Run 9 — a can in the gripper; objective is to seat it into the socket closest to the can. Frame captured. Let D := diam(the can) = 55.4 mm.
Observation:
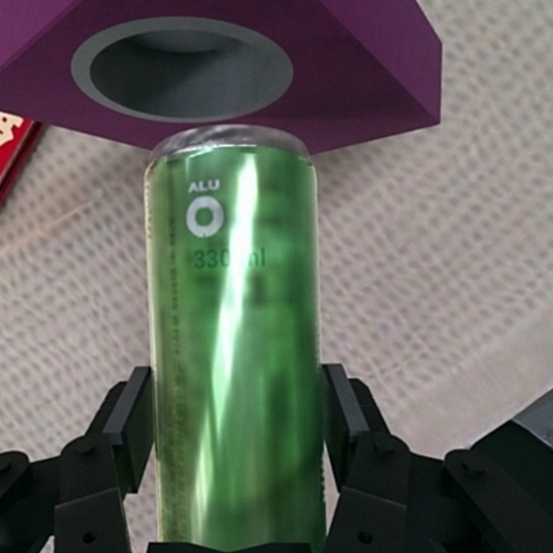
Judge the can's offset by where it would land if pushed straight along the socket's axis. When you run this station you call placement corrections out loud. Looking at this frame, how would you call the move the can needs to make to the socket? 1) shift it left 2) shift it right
1

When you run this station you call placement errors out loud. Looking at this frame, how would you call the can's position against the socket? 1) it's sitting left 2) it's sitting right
2

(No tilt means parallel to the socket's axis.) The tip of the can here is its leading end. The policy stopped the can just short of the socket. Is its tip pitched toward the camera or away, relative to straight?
Its tip is pitched away from the camera.

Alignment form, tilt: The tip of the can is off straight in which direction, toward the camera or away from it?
The tip is off straight by 5.2° away from the camera.

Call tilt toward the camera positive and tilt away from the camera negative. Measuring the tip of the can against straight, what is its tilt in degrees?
-5.2°
